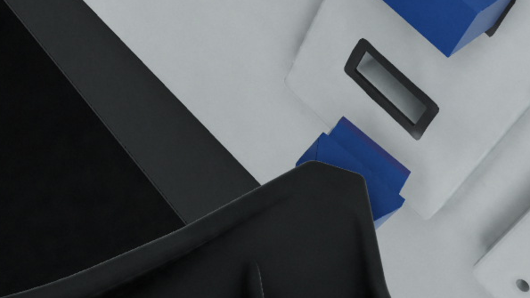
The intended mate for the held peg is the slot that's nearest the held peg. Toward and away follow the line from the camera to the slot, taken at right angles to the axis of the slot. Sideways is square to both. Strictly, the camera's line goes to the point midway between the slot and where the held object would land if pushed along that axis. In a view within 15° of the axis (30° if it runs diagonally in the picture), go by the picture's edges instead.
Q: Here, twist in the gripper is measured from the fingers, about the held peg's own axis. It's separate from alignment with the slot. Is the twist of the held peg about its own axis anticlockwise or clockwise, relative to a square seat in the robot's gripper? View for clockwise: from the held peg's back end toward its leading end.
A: Clockwise
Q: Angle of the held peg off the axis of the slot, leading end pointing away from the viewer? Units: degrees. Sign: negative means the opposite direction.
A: 10.6
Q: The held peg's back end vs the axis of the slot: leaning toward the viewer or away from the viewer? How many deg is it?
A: 10.6° toward
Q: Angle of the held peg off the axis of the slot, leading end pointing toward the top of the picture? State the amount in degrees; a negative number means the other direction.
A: 11.6
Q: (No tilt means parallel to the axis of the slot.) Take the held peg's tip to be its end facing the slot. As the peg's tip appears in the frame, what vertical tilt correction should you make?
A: Tip tilted down
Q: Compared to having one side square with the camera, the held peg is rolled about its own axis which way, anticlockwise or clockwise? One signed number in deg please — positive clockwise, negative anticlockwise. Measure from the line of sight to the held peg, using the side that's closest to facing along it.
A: 7.7
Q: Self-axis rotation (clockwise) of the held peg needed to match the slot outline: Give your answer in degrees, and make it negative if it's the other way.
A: -6.4
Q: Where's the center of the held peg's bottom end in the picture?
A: (368, 152)
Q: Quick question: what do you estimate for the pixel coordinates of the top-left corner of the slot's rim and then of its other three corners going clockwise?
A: (365, 49), (427, 107), (413, 127), (353, 70)
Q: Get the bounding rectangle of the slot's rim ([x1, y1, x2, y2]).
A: [353, 49, 427, 127]
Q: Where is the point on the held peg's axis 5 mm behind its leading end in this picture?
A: (360, 165)
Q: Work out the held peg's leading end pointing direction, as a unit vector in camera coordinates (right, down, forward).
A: [0.41, -0.46, 0.79]
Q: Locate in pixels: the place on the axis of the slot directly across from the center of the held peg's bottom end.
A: (344, 120)
